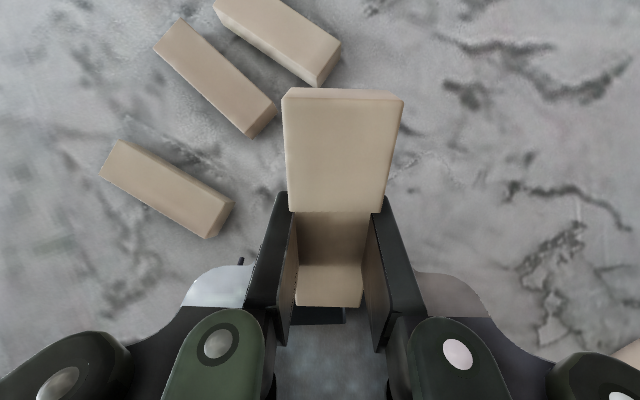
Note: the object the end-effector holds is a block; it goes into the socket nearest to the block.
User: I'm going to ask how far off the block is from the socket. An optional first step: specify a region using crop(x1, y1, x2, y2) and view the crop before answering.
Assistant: crop(110, 0, 490, 380)
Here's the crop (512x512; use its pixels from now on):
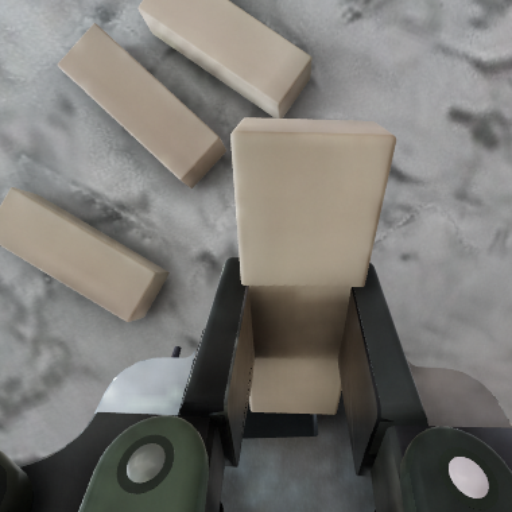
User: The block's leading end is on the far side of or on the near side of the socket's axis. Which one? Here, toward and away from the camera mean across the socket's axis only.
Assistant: far side
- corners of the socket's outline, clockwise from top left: (232, 391), (313, 388), (318, 436), (225, 439)
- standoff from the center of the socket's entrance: 2 mm
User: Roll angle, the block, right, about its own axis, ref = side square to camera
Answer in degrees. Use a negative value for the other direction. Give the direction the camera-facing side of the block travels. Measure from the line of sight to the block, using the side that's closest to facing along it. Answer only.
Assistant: 4
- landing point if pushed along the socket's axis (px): (293, 397)
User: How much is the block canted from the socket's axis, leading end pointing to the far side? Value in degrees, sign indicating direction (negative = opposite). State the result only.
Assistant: 4
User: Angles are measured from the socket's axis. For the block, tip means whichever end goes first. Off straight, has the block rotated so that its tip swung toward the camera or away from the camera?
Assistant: Away from the camera
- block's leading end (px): (293, 392)
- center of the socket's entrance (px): (272, 412)
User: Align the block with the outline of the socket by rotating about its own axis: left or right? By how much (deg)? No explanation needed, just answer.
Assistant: right, 1°
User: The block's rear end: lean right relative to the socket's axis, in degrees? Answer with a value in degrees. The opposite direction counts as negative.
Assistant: 4
